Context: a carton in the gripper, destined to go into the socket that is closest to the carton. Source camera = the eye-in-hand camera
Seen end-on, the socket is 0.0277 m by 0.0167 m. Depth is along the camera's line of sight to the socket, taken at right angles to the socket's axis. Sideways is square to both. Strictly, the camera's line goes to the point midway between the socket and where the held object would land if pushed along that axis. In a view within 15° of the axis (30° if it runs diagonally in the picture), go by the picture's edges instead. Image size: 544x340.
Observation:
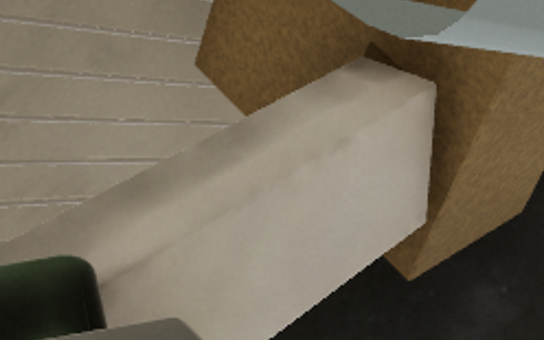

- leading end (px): (395,139)
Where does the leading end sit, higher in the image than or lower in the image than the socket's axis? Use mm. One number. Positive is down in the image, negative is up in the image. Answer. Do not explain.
2.6
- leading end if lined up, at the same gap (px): (367,135)
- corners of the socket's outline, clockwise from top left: (370,39), (438,102), (387,216), (325,154)
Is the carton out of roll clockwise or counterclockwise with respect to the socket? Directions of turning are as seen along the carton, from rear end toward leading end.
counterclockwise
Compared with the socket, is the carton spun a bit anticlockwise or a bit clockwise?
anticlockwise
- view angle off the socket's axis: 49°
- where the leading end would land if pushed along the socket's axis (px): (406,133)
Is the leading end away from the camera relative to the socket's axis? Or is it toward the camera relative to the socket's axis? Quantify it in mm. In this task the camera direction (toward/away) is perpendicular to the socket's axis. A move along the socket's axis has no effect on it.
toward, 5.9 mm
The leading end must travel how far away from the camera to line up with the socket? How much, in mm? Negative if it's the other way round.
5.9
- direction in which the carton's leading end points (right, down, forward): [0.52, -0.27, 0.81]
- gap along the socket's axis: 2.8 mm
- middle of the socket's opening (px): (379,129)
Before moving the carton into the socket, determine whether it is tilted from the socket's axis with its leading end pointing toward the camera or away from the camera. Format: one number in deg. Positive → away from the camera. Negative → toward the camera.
6
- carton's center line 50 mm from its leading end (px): (176,277)
